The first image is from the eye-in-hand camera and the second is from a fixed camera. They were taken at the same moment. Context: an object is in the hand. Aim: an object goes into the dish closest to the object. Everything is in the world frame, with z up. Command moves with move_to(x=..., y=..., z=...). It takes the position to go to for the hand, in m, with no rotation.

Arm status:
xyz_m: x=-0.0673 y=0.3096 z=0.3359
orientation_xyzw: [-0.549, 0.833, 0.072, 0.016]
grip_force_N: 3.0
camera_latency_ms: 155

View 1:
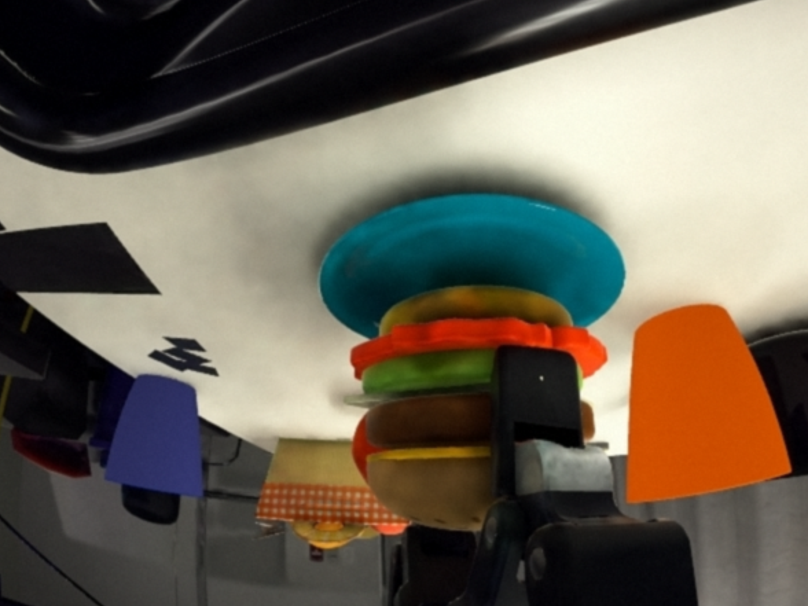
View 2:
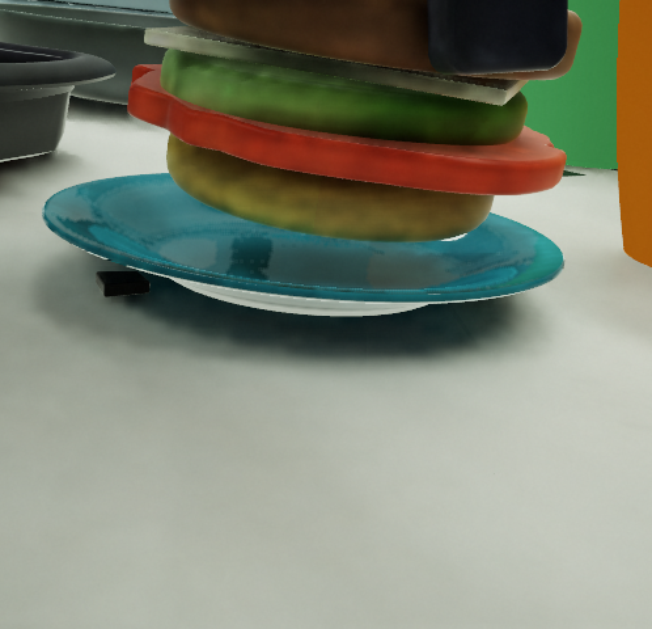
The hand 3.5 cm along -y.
move_to(x=-0.0673, y=0.2746, z=0.3359)
